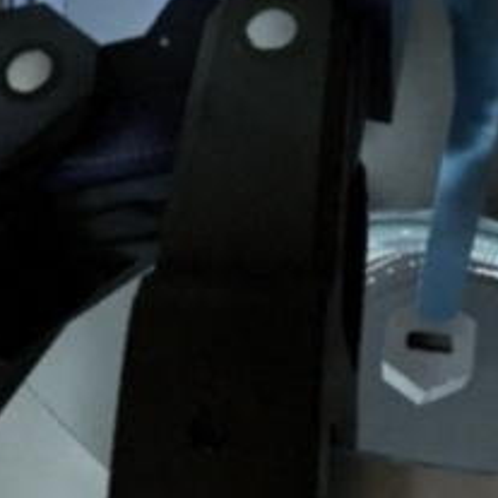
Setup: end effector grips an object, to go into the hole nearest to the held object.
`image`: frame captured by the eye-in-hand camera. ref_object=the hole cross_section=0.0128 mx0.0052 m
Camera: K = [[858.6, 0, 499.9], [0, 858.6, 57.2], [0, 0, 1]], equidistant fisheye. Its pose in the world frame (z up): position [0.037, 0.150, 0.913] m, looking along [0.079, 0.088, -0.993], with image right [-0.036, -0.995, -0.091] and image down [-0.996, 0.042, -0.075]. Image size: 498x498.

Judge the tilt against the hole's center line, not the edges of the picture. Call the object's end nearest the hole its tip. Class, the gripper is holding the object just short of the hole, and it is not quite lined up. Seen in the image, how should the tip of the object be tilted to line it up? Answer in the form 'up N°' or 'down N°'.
up 9.5°

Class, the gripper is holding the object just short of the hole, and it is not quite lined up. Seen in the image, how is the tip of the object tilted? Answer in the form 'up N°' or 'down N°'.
down 9.5°

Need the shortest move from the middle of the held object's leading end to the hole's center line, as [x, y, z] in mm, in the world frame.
[-3.3, 0.7, 1.7]

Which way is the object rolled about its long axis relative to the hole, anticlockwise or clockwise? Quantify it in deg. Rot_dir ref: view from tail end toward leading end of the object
Anticlockwise, 2.7 degrees

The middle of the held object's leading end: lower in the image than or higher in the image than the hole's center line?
Higher

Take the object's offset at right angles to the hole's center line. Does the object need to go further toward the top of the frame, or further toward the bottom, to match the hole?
Further toward the bottom

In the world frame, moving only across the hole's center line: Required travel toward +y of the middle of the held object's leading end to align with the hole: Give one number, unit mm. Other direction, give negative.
+0.7

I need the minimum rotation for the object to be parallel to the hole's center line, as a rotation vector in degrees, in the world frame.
[-1, -9, -2]

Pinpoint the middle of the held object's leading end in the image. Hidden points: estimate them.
(436, 317)

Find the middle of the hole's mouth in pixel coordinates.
(430, 341)

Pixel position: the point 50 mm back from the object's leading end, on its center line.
(450, 228)

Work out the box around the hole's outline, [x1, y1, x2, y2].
[406, 331, 453, 353]

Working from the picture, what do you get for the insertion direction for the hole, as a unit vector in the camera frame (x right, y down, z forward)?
[-0.12, 0.49, 0.86]

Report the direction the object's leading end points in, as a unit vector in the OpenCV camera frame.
[-0.12, 0.63, 0.77]

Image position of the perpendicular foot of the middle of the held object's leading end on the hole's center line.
(432, 331)

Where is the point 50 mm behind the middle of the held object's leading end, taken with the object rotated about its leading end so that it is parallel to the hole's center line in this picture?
(449, 265)

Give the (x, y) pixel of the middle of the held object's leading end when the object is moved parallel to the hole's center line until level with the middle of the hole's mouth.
(433, 328)
